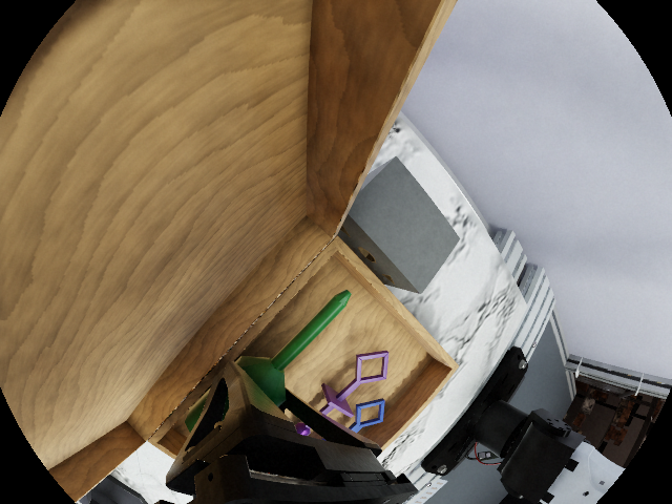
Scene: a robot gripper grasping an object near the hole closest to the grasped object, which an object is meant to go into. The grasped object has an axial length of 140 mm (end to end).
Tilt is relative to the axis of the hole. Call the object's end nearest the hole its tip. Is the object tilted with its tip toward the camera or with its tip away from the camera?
It's tilted 5° with its tip toward the camera.

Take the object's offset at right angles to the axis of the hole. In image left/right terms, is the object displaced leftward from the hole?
No

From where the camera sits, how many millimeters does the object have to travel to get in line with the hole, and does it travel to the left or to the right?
6 mm, to the left

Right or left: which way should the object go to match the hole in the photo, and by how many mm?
Left, 6 mm

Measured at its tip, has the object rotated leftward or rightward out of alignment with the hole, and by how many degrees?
Rightward, 2°

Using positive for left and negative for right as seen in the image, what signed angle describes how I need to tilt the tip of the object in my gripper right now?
2°
